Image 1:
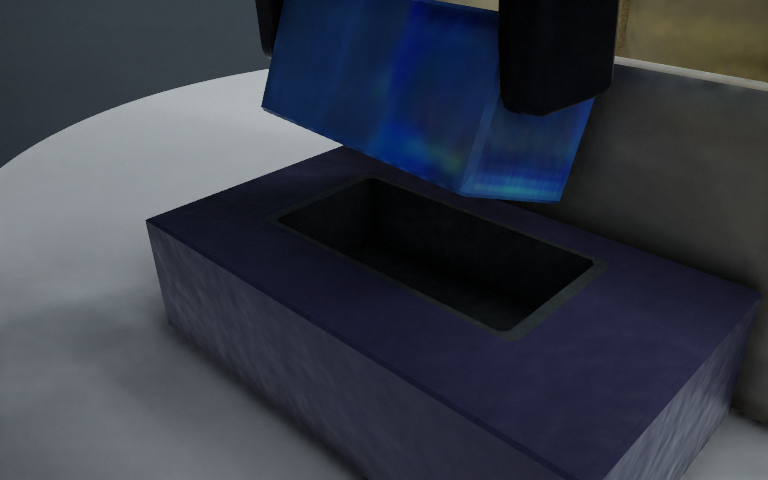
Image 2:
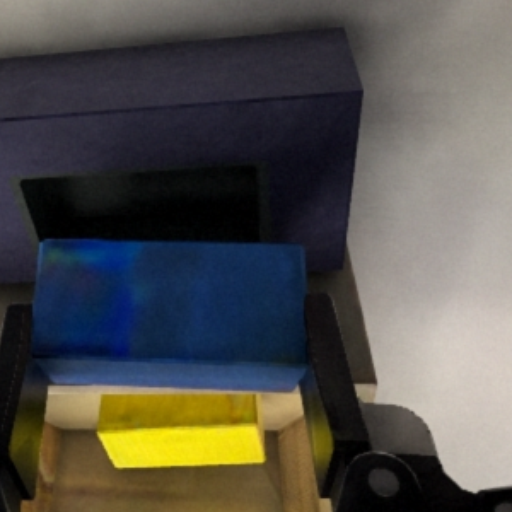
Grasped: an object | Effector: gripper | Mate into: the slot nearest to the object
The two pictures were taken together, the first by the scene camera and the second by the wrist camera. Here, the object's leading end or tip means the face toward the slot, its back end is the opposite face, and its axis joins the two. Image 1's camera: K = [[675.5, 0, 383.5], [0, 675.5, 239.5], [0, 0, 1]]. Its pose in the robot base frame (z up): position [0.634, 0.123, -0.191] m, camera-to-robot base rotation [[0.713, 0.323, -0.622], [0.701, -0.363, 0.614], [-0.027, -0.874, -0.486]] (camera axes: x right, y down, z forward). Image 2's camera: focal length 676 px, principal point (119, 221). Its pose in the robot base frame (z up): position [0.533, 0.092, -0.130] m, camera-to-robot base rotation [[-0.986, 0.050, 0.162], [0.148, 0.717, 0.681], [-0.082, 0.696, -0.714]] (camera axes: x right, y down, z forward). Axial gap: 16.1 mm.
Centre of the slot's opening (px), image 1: (424, 239)
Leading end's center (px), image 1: (398, 153)
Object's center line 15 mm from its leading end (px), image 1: (419, 78)
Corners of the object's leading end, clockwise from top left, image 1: (256, 108), (358, 125), (562, 205), (463, 197)
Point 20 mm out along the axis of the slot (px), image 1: (424, 145)
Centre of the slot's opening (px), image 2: (143, 215)
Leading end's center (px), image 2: (171, 262)
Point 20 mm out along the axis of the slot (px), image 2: (138, 273)
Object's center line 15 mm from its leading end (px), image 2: (169, 322)
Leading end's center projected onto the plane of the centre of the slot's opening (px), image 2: (173, 217)
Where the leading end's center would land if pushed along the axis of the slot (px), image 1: (400, 225)
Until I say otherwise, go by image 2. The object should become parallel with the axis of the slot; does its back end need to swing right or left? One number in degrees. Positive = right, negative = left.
-1
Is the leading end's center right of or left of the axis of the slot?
Right
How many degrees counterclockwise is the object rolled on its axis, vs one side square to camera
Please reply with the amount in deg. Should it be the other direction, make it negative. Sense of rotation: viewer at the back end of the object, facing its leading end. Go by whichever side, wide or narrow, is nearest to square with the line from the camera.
+2
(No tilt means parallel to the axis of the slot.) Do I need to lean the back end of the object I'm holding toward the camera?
Yes.
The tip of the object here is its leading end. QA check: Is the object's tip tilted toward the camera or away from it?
The tip is tilted 22° toward the camera.
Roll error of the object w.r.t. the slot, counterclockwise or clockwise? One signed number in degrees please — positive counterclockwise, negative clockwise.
-4
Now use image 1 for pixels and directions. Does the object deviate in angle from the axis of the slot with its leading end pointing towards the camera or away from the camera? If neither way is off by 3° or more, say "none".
Towards
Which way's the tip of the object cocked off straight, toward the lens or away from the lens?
Toward
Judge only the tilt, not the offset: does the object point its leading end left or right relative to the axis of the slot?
Left
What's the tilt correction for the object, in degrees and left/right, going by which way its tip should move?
16° right
